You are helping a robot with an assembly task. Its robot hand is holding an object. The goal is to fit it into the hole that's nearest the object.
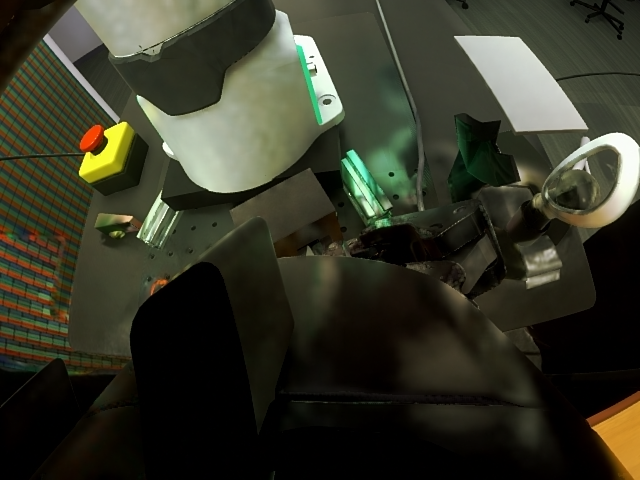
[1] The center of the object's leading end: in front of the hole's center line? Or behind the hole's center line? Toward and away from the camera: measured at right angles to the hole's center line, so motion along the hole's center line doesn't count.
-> in front
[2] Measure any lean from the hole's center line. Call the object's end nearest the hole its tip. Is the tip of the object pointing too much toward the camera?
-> Yes
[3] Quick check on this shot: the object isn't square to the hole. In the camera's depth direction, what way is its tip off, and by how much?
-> Toward the camera, 11°
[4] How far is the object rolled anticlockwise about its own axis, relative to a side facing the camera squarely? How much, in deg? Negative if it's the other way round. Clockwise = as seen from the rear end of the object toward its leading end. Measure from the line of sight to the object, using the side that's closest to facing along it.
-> 0
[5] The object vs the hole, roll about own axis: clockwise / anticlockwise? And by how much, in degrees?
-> 1° anticlockwise
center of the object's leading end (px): [316, 243]
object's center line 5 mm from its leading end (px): [320, 251]
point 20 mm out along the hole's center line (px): [322, 273]
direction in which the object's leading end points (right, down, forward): [-0.46, -0.85, 0.24]
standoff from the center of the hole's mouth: 3 mm
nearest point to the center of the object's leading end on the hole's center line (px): [310, 249]
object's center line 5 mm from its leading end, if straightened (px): [320, 250]
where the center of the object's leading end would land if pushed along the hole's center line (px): [314, 240]
